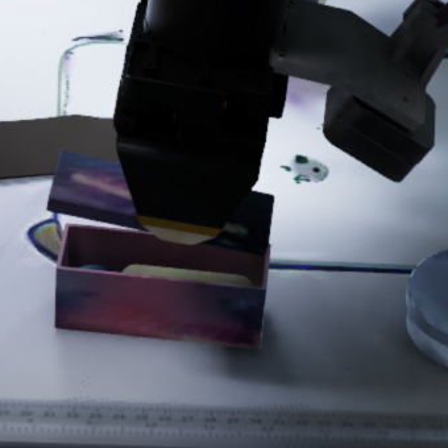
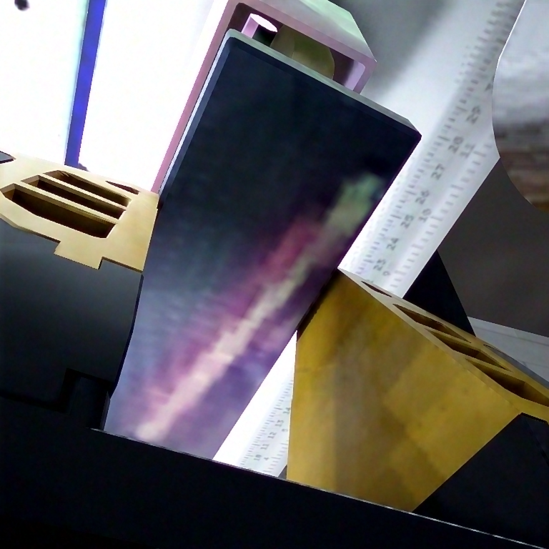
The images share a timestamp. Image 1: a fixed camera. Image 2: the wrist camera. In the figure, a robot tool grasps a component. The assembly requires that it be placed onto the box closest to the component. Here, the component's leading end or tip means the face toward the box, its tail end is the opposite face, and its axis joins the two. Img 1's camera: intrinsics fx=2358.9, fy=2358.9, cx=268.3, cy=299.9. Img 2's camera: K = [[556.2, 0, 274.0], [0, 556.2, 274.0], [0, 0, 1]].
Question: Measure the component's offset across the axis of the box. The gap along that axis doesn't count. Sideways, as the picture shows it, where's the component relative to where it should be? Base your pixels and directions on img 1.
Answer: Too far left
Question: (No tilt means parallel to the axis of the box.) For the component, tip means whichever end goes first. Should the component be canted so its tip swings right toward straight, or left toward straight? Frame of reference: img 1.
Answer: Right
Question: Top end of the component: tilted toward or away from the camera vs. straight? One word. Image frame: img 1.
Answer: away
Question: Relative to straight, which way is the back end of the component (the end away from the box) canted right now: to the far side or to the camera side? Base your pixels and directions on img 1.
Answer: Far side
